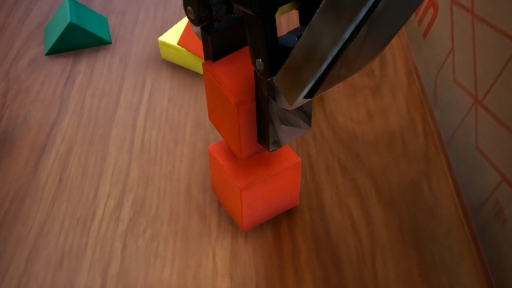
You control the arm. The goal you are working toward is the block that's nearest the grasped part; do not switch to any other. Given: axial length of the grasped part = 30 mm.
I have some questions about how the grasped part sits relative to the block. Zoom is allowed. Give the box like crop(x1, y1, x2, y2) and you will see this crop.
crop(150, 40, 330, 220)
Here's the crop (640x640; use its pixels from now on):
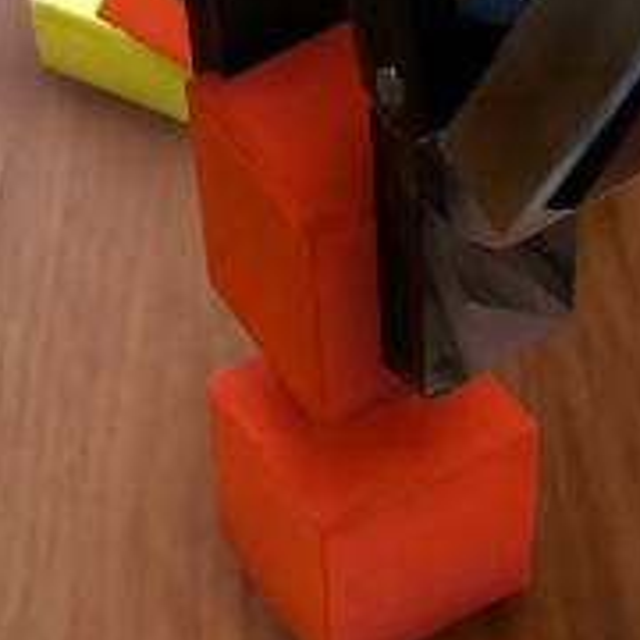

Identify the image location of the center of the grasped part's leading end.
(372, 310)

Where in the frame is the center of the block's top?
(368, 400)

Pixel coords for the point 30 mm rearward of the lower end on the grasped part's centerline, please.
(362, 107)

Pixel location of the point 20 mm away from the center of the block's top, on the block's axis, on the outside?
(363, 276)

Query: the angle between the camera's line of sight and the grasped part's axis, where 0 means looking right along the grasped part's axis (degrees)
46.1 degrees

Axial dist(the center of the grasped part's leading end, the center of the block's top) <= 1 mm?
No

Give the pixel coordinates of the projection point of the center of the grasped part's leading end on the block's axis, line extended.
(365, 334)

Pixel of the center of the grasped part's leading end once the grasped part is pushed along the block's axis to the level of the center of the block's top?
(375, 376)

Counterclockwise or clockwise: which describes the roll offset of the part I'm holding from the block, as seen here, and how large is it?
Clockwise, 2.0°.

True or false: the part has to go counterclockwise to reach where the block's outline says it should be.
True.

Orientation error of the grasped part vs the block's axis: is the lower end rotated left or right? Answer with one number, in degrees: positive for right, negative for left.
0.7

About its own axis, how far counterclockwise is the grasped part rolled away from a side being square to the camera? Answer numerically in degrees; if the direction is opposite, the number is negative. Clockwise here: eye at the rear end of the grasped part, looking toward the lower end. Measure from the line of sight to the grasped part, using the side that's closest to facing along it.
27.5

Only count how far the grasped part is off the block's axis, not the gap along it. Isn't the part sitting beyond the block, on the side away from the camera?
Yes

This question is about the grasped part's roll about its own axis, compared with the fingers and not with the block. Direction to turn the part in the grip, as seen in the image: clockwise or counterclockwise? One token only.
counterclockwise

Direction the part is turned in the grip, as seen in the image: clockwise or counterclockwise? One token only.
clockwise
